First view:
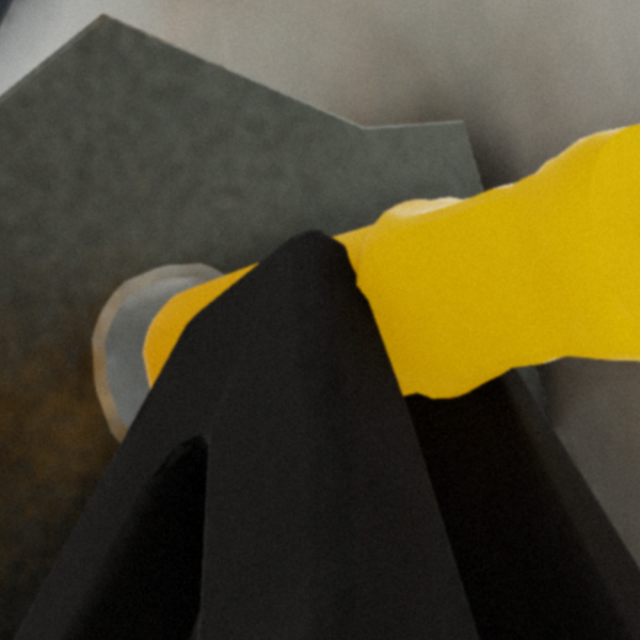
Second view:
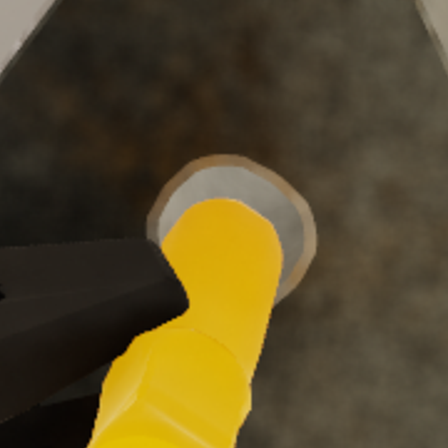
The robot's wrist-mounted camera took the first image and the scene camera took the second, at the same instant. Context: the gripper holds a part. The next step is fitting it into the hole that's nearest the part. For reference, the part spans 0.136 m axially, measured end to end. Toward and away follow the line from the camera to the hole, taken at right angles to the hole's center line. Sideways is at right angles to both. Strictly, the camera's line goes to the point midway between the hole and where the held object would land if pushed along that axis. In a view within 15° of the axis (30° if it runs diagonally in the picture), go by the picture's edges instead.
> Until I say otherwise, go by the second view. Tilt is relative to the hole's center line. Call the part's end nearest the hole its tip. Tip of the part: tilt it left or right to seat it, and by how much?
Right by 4°
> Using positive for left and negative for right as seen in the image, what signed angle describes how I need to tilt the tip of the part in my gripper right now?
-4°
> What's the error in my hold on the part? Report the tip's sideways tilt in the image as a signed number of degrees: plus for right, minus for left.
-4°
